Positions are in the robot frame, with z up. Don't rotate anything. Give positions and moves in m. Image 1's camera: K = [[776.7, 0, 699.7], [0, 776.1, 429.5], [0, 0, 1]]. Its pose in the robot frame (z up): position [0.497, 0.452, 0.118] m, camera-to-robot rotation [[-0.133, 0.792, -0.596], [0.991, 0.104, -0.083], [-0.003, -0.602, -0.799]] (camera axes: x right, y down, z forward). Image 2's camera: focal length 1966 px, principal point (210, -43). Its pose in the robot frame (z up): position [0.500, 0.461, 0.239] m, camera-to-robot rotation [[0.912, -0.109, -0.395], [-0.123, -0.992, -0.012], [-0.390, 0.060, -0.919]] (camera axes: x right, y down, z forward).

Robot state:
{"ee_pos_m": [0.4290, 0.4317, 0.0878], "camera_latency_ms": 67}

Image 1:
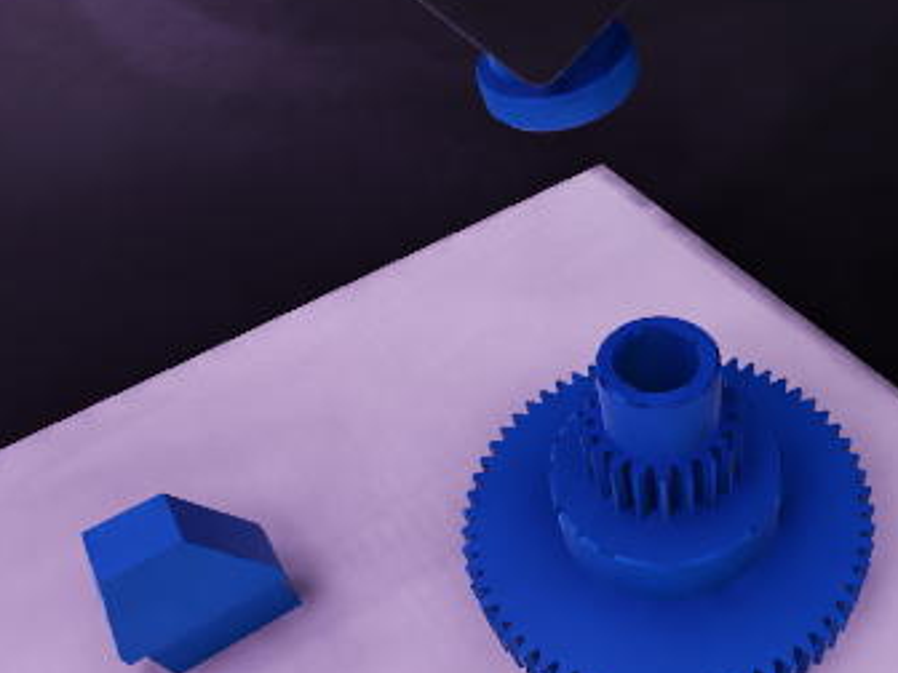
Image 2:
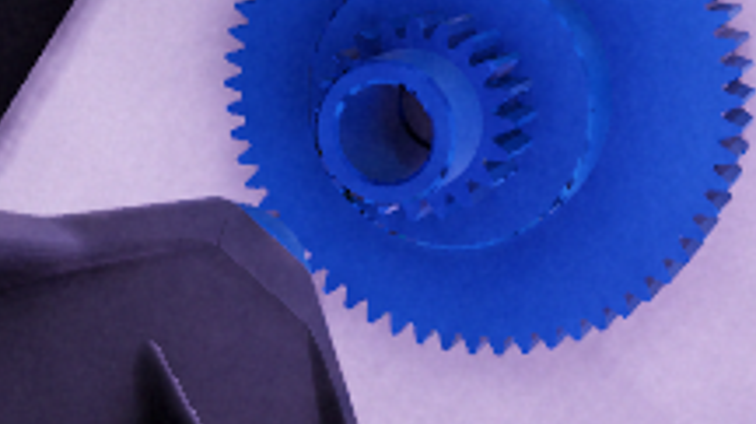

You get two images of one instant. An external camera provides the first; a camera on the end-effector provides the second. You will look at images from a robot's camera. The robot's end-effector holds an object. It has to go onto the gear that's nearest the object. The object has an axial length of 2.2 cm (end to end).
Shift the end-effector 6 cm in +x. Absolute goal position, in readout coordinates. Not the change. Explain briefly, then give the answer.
Now at [0.4290, 0.4317, 0.0878]
Move by [0.0600, 0.0000, 0.0000]
x: 0.4290 + 0.0600 = 0.4890
y: 0.4317 + 0.0000 = 0.4317
z: 0.0878 + 0.0000 = 0.0878
So: [0.4890, 0.4317, 0.0878]
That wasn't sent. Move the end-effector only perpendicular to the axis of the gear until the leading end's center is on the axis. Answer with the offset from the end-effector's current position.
[0.0048, 0.0082, 0.0000]
